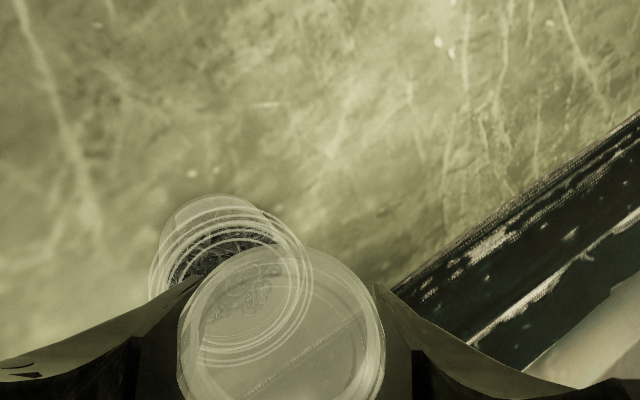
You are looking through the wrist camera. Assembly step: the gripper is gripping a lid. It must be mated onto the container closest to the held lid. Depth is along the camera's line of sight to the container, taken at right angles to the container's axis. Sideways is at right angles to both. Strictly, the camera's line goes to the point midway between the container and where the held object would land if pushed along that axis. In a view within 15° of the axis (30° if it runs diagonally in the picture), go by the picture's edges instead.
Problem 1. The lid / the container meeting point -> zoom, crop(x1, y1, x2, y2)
crop(0, 10, 390, 400)
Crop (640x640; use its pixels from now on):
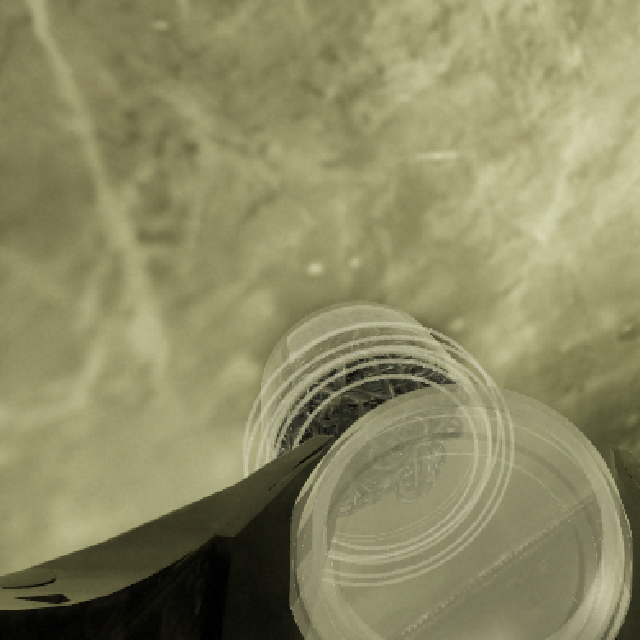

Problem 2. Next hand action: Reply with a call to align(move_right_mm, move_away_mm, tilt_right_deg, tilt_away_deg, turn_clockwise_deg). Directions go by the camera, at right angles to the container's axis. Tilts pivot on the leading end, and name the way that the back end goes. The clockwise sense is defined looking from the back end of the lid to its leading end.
align(-7.3, -4.5, 18, 12, 0)
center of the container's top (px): [388, 465]
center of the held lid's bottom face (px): [464, 537]
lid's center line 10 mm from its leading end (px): [460, 566]
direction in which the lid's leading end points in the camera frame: [-0.01, -0.16, 0.99]

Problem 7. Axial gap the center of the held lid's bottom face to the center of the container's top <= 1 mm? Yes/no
no
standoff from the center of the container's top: 30.8 mm
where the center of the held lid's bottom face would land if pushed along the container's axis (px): [426, 466]
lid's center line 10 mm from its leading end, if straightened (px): [481, 568]
